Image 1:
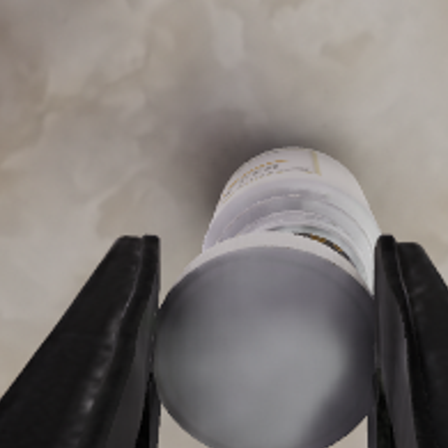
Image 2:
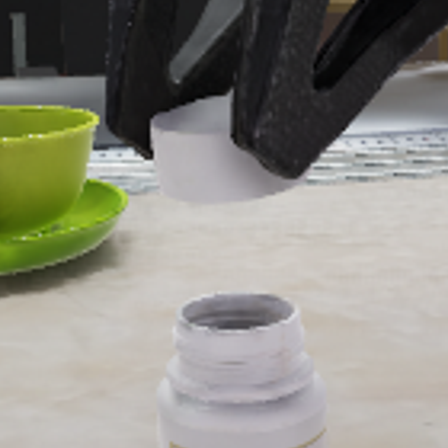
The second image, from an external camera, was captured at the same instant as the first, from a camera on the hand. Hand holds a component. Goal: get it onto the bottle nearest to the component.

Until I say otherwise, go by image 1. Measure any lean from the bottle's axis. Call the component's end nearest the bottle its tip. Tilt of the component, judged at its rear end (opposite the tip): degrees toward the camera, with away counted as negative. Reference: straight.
7°

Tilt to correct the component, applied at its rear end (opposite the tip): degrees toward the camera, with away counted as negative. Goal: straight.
-7°

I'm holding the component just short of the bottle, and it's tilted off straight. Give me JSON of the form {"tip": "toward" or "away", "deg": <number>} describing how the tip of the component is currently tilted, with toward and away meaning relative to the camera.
{"tip": "away", "deg": 7}

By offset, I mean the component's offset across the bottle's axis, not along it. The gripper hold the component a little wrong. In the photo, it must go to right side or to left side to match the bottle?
Right side

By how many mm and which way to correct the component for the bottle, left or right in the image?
3.5 mm right

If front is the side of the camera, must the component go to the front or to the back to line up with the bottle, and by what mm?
To the back, 3.5 mm.
